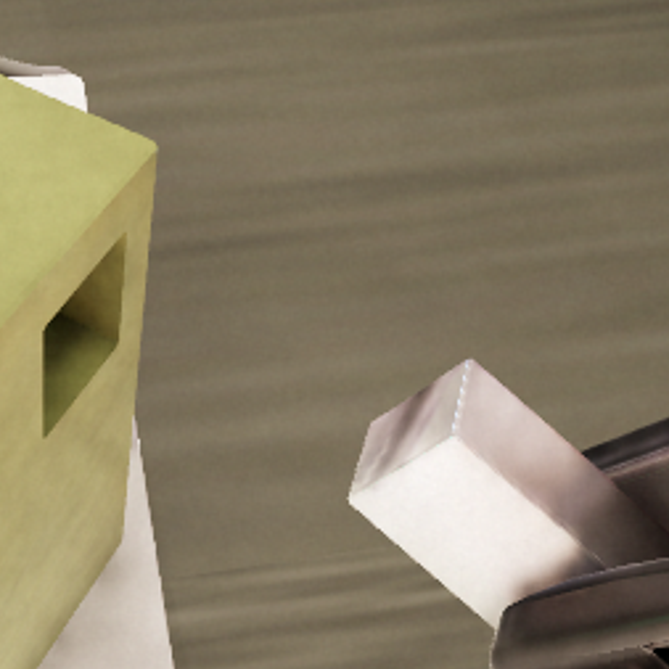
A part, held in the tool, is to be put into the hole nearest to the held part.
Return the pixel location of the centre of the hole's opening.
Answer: (84, 337)
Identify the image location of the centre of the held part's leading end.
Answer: (406, 427)
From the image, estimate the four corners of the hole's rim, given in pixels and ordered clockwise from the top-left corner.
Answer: (127, 228), (119, 343), (42, 442), (42, 328)
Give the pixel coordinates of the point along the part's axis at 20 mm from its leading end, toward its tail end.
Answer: (541, 545)
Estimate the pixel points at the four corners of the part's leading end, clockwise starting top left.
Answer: (367, 421), (471, 354), (452, 434), (342, 500)
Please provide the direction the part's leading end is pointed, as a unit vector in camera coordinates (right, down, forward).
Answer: [-0.75, -0.66, -0.06]
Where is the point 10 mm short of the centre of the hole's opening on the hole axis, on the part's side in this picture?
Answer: (161, 376)
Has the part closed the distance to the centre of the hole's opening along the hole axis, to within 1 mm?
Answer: no
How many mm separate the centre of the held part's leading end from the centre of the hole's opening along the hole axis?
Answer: 35 mm
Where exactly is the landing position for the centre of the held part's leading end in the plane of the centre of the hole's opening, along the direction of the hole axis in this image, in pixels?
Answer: (128, 291)
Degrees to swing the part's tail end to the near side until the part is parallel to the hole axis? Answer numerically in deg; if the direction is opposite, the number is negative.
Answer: 25.6
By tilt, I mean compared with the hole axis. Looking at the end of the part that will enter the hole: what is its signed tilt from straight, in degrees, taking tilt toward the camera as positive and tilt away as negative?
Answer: 25.6°
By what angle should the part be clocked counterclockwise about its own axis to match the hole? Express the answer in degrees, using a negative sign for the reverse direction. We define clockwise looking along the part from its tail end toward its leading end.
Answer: 12.1
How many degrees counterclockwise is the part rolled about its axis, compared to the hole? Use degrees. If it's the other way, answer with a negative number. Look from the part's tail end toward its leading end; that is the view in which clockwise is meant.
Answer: -12.1
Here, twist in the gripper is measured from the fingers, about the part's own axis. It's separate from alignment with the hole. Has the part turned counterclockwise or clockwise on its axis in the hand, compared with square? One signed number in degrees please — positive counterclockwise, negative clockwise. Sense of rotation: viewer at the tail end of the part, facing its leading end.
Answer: -10.7
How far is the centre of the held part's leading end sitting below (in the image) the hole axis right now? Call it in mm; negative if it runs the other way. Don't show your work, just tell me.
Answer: -7
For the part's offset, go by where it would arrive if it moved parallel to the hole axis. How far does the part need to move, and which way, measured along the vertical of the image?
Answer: 7 mm toward the bottom
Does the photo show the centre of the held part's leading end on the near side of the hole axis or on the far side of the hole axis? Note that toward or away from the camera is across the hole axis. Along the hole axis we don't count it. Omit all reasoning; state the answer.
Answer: far side
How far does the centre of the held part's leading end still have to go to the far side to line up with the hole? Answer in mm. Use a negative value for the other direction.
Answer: -7
